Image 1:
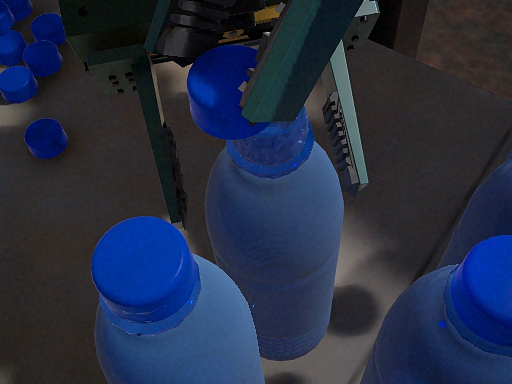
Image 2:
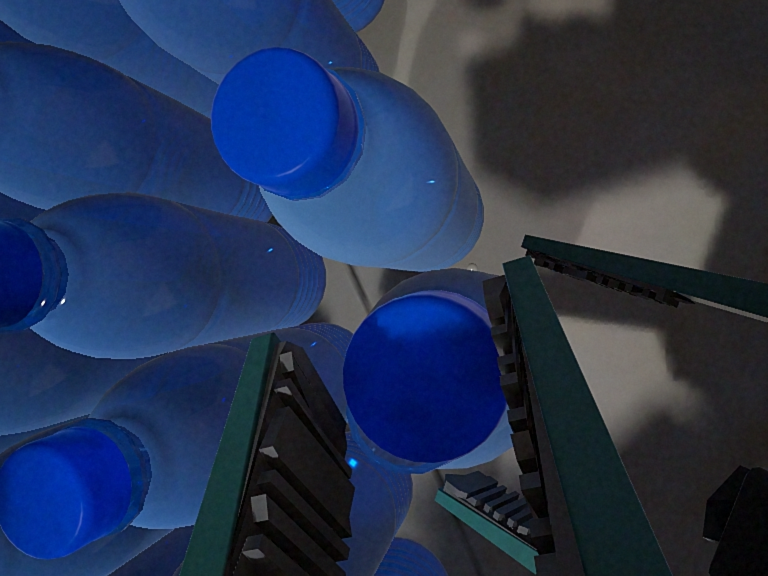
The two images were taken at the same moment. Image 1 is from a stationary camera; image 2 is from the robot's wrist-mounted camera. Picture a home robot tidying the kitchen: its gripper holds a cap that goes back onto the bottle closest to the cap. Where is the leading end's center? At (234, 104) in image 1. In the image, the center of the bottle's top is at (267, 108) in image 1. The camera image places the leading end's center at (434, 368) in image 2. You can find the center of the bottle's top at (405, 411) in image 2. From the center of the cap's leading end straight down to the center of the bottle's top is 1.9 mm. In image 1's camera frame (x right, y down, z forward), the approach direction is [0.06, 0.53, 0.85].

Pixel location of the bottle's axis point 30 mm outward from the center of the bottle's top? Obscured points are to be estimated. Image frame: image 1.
(263, 40)
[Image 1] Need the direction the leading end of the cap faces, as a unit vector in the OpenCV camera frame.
[0.06, 0.53, 0.84]
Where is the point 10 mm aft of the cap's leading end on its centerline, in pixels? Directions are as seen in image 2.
(425, 376)
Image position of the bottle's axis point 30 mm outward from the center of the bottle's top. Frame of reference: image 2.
(361, 458)
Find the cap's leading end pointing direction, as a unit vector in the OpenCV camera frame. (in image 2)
[0.25, -0.01, 0.97]
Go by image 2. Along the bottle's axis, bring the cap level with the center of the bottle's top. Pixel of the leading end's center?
(436, 366)
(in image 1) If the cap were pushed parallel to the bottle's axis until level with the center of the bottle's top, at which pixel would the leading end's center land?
(235, 108)
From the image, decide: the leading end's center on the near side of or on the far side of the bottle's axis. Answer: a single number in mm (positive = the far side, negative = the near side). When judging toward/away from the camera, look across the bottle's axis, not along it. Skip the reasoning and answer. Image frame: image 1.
1
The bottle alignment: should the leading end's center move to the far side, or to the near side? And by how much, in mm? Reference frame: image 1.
near side, 1 mm
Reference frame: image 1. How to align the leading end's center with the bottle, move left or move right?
right
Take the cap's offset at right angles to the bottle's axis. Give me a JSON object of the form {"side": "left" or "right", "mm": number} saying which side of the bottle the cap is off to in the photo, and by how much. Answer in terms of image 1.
{"side": "left", "mm": 11}
